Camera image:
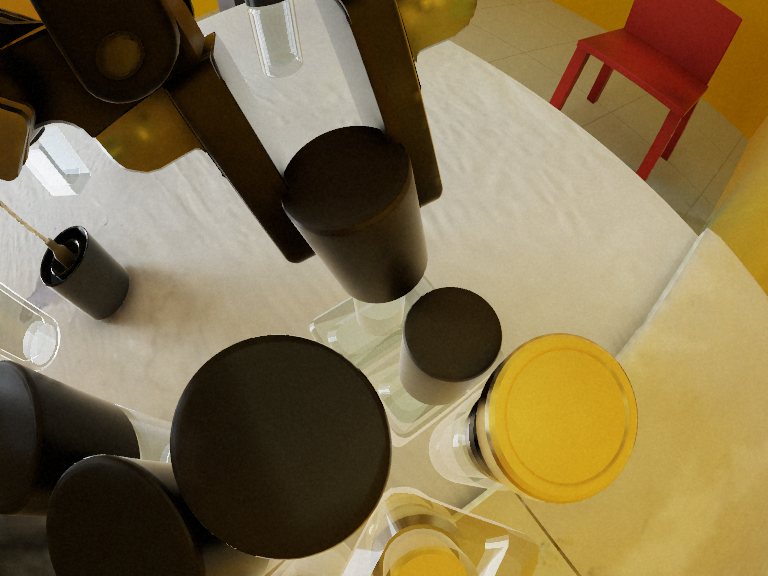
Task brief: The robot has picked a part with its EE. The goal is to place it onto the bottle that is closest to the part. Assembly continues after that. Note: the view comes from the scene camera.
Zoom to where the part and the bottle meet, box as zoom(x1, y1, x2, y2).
zoom(230, 90, 520, 380)
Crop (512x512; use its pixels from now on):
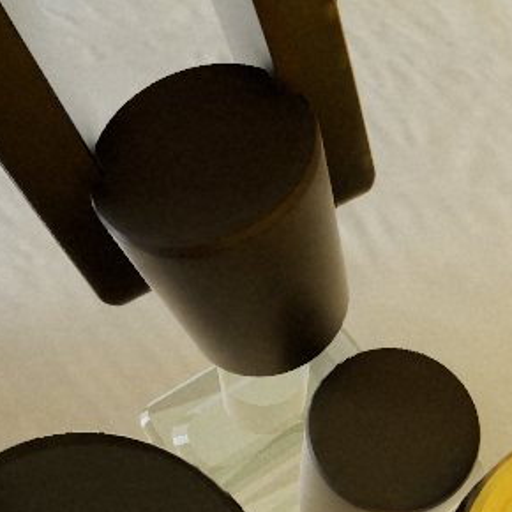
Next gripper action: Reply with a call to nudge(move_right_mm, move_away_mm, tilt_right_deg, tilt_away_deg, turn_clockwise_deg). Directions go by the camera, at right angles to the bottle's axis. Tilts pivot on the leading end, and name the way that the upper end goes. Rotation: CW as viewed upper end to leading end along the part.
nudge(-0.4, -0.1, 10, 5, 0)
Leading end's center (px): (264, 296)
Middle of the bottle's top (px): (263, 362)
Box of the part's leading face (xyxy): [183, 224, 348, 376]
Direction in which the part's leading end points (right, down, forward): [0.18, 0.37, 0.91]
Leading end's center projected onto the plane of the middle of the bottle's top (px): (266, 362)
